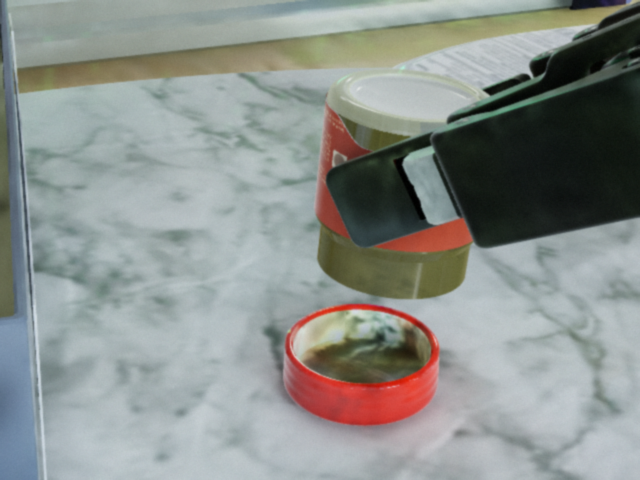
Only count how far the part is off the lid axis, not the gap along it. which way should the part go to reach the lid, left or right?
left
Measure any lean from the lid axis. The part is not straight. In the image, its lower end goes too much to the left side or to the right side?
left
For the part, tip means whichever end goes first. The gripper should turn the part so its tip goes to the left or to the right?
So the tip goes to the right.
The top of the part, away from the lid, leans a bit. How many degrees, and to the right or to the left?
4° to the right
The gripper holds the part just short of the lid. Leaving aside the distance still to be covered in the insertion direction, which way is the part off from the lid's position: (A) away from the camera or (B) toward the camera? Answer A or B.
B
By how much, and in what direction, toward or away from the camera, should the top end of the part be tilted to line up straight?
3° toward the camera
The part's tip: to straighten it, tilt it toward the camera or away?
Away, by 3°.
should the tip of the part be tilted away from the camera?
yes
